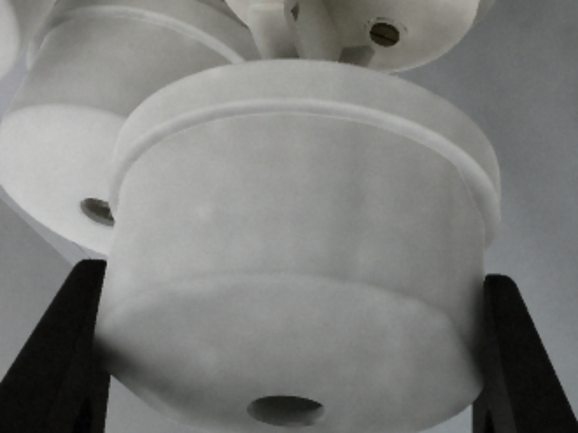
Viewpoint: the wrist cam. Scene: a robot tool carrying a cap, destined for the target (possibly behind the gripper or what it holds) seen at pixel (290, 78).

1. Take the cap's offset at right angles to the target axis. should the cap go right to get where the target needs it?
no

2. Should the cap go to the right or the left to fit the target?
It should go to the left.

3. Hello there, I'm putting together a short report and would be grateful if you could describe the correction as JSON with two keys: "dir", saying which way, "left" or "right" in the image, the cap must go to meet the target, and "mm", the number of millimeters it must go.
{"dir": "left", "mm": 6.7}

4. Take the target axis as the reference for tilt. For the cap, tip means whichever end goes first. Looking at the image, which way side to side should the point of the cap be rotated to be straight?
Right

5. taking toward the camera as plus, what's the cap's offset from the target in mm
-0.8 mm

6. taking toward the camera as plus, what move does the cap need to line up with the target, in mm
+0.8 mm
